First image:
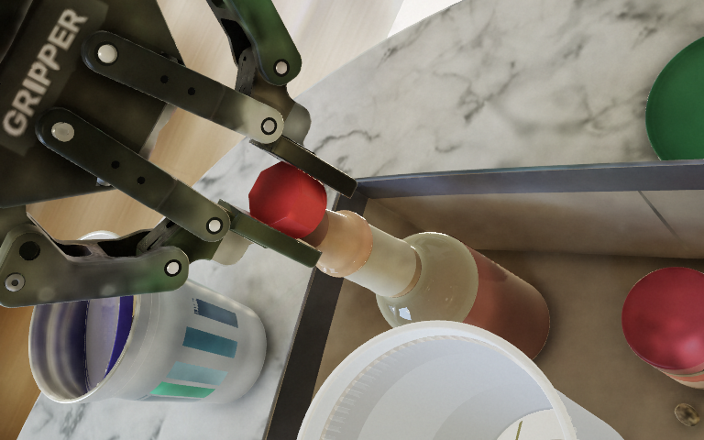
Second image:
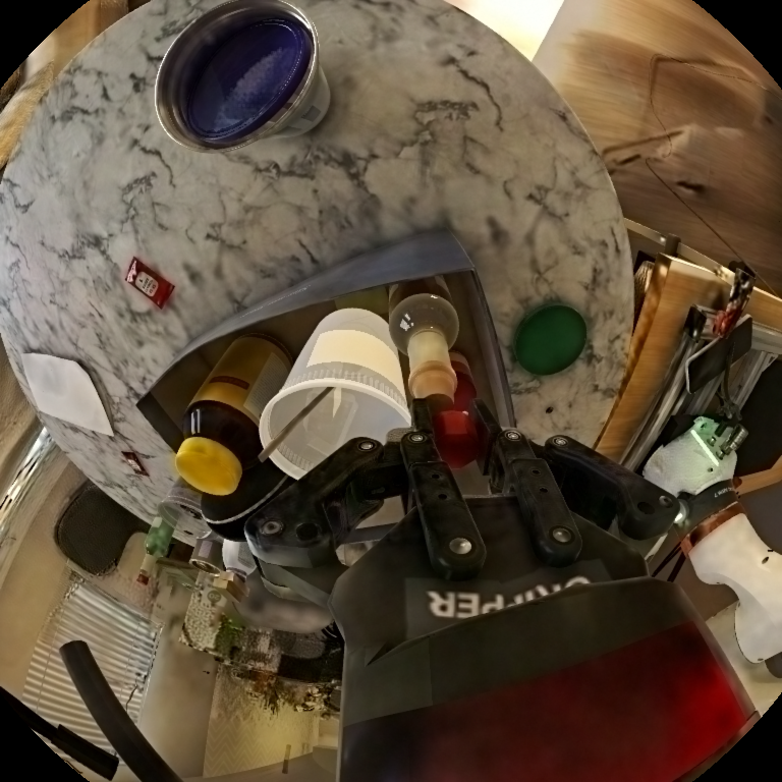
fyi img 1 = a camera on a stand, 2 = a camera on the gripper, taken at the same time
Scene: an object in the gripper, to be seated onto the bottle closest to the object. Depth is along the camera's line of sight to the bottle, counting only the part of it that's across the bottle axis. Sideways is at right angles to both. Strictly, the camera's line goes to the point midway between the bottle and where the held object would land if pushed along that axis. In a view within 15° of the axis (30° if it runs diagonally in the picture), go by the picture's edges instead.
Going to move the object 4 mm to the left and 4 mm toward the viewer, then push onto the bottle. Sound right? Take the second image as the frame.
Yes. It's already straight, so go ahead.

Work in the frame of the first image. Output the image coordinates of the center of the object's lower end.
[300, 208]

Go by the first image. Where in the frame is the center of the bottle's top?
[309, 228]

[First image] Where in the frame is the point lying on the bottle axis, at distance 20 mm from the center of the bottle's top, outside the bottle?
[275, 211]

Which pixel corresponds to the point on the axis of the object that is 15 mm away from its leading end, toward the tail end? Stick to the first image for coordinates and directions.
[273, 193]

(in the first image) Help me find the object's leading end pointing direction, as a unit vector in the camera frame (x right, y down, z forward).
[0.58, 0.32, 0.75]

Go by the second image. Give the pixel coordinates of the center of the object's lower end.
[449, 429]

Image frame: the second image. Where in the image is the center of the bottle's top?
[436, 407]

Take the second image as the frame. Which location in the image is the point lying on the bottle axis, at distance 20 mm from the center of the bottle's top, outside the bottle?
[440, 436]

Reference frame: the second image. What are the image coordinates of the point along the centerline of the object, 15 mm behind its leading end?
[453, 452]

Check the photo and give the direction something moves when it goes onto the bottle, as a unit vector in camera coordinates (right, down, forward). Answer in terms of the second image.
[0.01, -0.61, 0.79]

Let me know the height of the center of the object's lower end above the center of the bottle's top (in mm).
13 mm

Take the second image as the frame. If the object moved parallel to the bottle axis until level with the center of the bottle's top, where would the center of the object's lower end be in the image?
[446, 412]

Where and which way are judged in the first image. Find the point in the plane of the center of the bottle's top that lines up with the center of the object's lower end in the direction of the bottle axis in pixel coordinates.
[321, 218]

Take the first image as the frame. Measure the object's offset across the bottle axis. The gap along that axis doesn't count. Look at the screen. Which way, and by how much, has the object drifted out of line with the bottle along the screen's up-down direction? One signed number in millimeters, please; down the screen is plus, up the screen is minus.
-5 mm

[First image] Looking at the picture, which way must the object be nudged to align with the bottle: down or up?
Down
